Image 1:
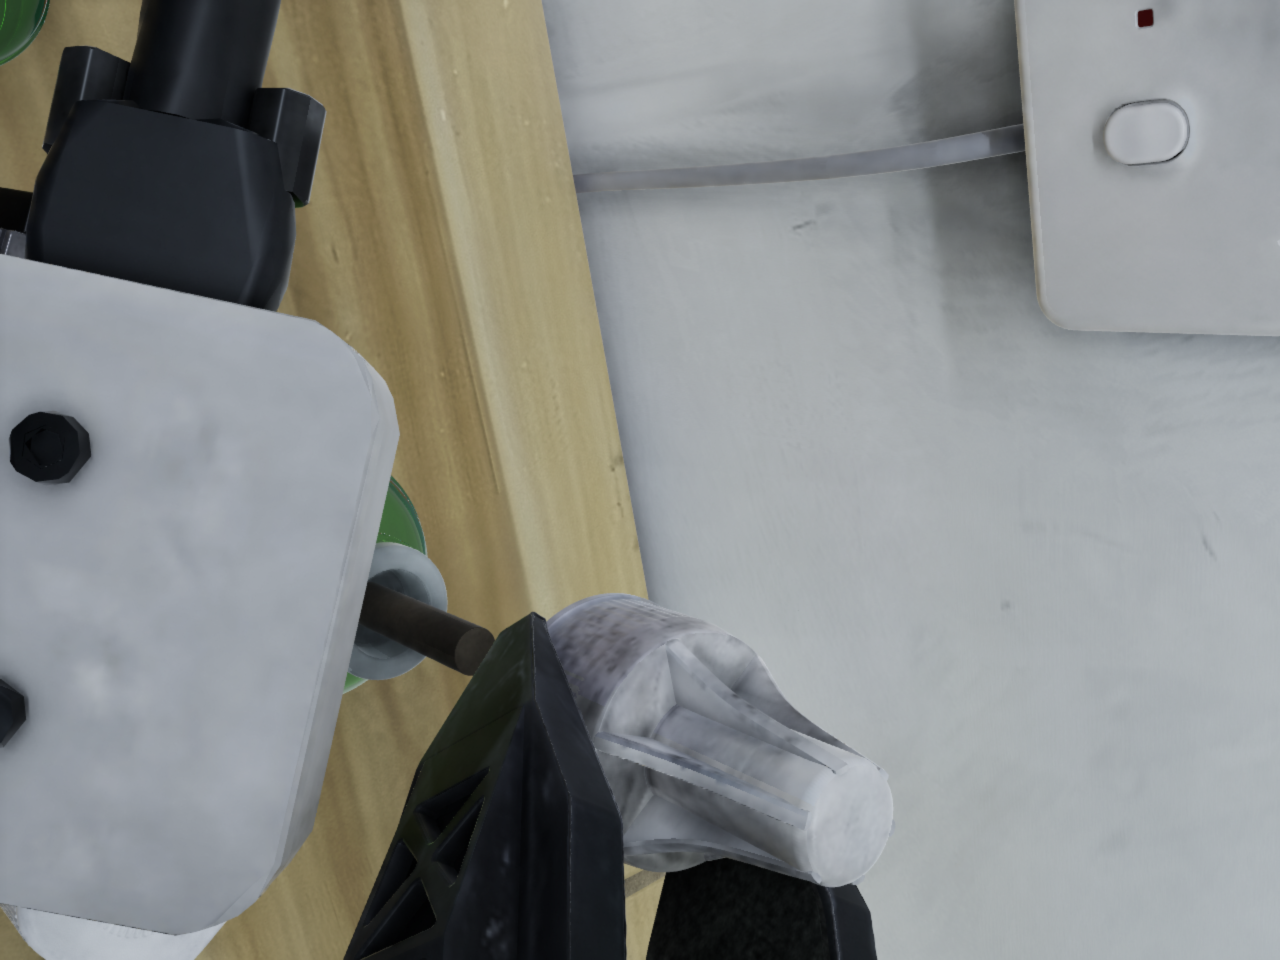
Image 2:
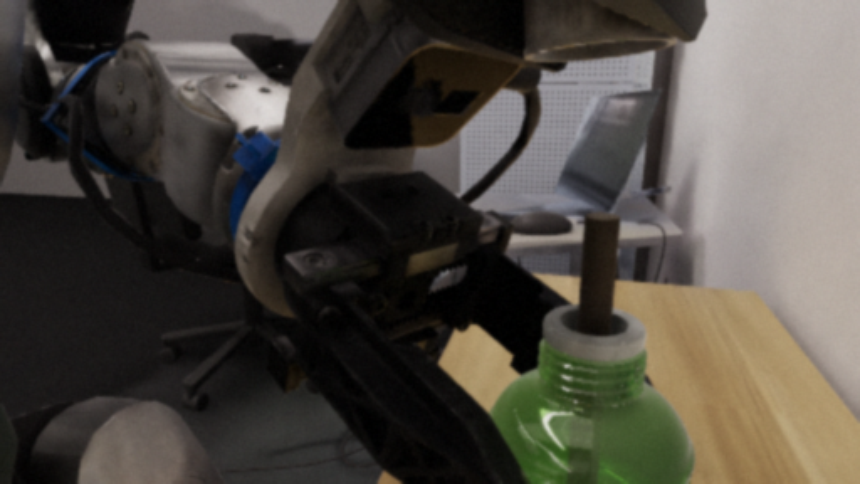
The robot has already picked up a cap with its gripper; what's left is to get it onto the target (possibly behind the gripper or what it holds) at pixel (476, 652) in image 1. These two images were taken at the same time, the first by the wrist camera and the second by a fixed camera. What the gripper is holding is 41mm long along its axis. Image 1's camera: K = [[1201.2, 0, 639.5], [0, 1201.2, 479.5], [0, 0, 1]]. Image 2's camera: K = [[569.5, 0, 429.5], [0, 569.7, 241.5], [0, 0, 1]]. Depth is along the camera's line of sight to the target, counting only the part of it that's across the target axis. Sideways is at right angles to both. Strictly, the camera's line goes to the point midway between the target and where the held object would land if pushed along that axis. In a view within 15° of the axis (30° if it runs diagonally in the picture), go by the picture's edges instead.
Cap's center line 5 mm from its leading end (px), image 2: [597, 24]
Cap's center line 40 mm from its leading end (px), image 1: [847, 823]
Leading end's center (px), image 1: [601, 710]
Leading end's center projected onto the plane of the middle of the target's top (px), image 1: [452, 642]
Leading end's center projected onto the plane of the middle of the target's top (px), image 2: [586, 211]
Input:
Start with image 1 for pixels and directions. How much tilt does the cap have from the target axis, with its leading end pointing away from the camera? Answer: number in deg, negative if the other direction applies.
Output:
7
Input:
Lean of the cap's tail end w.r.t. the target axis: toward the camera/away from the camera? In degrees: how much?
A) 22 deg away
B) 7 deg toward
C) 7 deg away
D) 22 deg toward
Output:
B
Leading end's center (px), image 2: [597, 51]
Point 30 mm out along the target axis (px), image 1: [616, 717]
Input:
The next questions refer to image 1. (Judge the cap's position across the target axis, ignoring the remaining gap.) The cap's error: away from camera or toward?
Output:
Toward the camera.
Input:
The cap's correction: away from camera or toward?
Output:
Away from the camera.
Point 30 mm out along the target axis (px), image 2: [614, 59]
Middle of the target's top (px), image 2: [602, 215]
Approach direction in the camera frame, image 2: [0.01, 0.96, 0.29]
